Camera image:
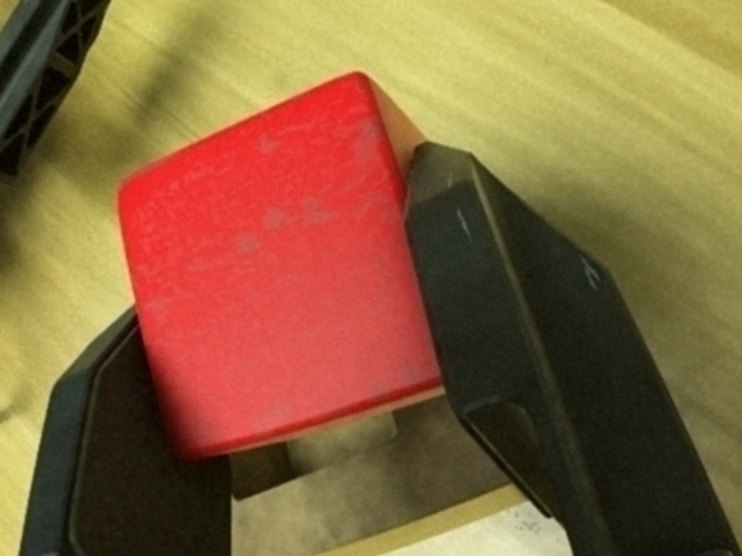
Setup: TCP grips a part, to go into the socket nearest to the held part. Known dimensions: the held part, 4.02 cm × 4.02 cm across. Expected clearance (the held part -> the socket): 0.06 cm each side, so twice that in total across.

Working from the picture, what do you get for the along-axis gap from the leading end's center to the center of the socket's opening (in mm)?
11.1 mm

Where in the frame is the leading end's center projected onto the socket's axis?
(248, 368)

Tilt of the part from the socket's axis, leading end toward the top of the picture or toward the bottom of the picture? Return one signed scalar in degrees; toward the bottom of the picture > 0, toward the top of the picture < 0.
-4.8

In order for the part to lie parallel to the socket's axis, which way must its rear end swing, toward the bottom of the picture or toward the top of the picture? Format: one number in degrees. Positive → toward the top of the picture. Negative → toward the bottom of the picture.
4.8

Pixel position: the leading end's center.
(369, 295)

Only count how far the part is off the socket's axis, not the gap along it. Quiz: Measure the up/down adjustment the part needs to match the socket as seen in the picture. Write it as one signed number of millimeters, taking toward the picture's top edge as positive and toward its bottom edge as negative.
-18.9 mm

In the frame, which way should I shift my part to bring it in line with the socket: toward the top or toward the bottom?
bottom

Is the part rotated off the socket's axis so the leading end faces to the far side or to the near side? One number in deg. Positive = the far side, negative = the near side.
14.5

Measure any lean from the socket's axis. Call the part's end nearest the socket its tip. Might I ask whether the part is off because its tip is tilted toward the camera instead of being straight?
No

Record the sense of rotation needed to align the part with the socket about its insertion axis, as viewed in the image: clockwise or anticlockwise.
anticlockwise

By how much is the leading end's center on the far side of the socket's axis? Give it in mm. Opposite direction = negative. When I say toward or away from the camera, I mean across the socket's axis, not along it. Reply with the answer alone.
-22.2

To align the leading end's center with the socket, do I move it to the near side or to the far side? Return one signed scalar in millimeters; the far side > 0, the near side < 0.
22.2

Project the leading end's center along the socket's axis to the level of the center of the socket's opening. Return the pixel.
(401, 308)

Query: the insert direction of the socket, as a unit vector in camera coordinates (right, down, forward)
[0.50, 0.33, 0.80]

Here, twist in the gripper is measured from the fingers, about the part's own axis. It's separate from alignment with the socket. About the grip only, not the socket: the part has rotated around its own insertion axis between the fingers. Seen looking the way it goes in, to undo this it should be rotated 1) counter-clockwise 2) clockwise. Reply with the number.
1

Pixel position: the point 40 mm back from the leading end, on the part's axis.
(260, 268)

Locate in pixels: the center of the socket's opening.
(284, 376)
